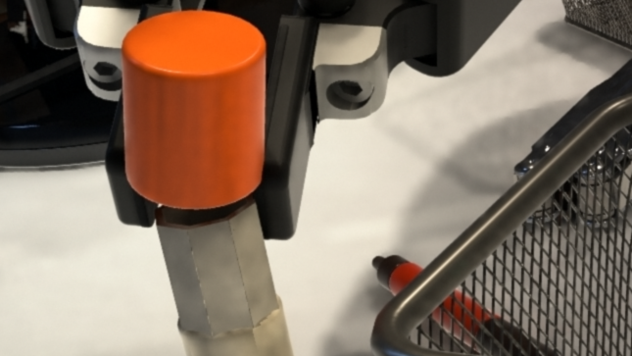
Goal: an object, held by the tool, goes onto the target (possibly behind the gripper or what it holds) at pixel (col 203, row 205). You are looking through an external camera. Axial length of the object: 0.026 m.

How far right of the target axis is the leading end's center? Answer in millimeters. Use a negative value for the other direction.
-0.2
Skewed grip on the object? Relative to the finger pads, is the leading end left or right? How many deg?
Left, 1.5°
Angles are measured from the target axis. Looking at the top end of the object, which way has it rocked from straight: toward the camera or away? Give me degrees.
Toward the camera, 11.3°
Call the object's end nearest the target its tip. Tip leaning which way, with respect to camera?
Away from the camera.
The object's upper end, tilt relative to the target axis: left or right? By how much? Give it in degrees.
Right, 10.7°
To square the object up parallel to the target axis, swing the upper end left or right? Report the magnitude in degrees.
Left, 10.7°
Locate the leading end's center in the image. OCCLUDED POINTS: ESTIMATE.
[194, 174]
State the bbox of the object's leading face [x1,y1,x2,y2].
[126, 139, 263, 211]
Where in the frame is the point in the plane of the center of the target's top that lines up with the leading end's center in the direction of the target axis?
[202, 205]
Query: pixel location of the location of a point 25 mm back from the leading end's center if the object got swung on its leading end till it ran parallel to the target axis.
[164, 41]
